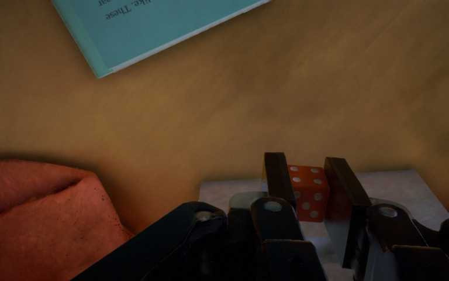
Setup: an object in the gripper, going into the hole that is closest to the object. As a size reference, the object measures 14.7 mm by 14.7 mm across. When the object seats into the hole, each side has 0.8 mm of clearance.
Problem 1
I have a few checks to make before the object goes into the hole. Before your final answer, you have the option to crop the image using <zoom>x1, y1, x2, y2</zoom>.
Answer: <zoom>220, 121, 380, 281</zoom>
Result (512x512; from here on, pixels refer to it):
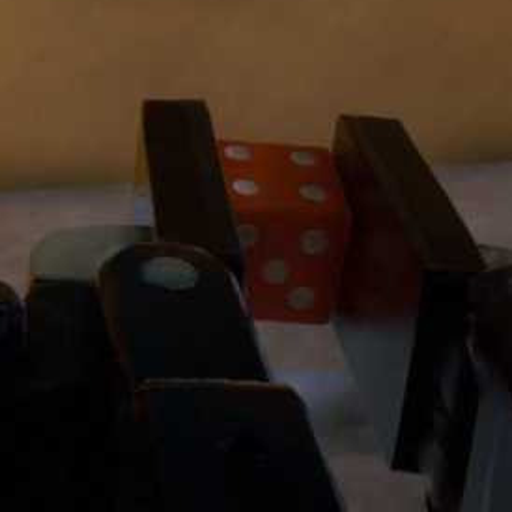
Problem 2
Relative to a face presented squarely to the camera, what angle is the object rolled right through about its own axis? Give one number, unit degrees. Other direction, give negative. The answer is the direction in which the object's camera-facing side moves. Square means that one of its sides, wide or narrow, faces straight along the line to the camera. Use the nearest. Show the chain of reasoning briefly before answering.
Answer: Across its leading end, its midline runs from (190,280) to (319,290)
Square to the camera, that would run from (190,271) to (320,298)
So it's rolled about 13° right
Final answer: 13
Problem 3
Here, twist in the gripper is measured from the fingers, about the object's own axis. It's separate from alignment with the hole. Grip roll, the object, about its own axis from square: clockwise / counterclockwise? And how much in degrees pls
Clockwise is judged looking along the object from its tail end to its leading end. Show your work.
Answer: Across its leading end, its midline runs from (190,280) to (319,290)
Square in the fingers, that would run from (190,280) to (319,289)
So it's rolled about 0°
Final answer: 0°
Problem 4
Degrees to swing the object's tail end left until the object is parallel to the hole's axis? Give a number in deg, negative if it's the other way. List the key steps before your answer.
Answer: Leading end at (255,285)
10 mm back along its center line: (269,210)
If it were straight, that would be at (254,207)
The difference has a component of 14.8 px right
At about 9.17 px/mm, that's 14.8 / 9.17 = 1.6 mm
Its tail end leans asin(1.6 / 10) = 9° that way, so its leading end points left
Final answer: 9
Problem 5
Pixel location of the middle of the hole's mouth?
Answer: (328,411)
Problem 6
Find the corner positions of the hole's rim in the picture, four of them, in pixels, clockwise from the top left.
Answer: (249,373), (383,366), (414,453), (268,460)
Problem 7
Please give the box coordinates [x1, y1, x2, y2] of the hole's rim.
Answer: [249, 366, 414, 460]
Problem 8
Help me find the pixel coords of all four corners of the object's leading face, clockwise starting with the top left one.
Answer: (184,243), (308,253), (330,329), (196,319)
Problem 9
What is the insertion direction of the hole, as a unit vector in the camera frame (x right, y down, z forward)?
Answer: [0.07, 0.91, 0.40]
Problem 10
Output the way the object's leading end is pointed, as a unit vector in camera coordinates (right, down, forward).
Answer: [-0.08, 0.89, 0.45]
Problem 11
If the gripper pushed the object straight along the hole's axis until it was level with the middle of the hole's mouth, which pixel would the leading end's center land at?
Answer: (256,406)
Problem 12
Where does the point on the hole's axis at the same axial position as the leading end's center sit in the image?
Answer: (330,289)
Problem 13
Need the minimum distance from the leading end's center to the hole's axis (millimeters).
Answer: 8.3 mm
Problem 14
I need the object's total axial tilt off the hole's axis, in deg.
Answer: 9°
